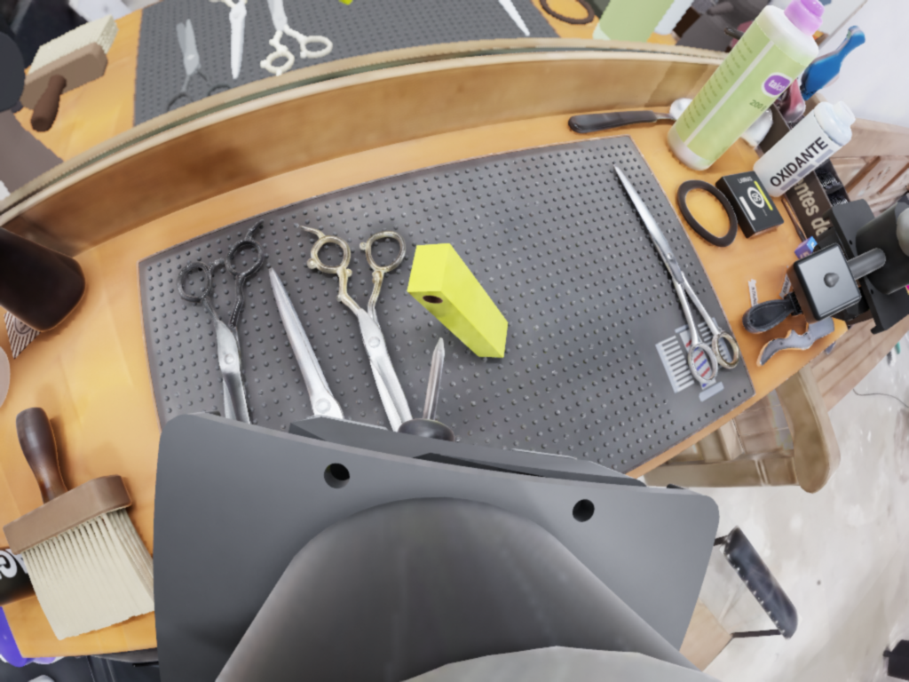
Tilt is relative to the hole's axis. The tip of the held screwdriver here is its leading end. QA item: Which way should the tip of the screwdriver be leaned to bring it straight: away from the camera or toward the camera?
The tip should be leaned 8.5° toward the camera.
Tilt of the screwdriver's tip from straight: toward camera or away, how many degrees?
Away, 8.5°
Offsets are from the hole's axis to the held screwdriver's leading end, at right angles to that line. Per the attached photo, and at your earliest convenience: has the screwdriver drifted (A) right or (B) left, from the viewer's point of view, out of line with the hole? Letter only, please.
A
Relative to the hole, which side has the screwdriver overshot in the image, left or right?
Right
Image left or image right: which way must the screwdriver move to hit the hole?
Image left
